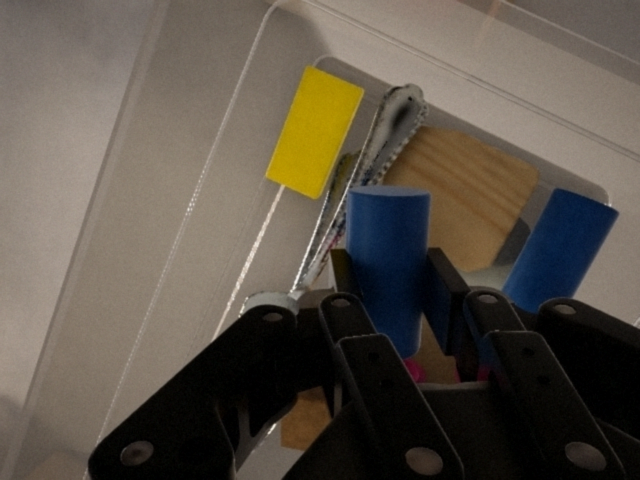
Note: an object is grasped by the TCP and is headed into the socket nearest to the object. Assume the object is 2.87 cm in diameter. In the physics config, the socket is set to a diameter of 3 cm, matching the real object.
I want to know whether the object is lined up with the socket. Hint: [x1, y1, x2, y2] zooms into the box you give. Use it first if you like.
[240, 140, 530, 430]
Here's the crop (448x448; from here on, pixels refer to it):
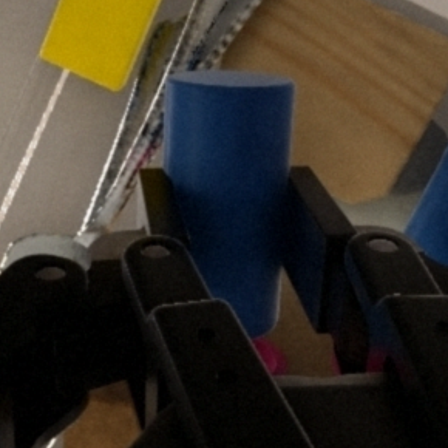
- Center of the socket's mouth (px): (214, 356)
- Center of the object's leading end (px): (217, 315)
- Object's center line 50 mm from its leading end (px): (228, 111)
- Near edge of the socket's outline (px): (212, 388)
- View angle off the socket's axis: 62 degrees
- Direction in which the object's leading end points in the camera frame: [-0.02, 0.97, 0.24]
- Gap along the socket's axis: 0.012 m
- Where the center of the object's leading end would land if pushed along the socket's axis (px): (214, 360)
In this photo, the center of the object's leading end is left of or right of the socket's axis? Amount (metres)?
0.000 m
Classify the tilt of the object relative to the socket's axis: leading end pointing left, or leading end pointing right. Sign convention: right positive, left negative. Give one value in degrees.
0
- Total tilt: 1 degree
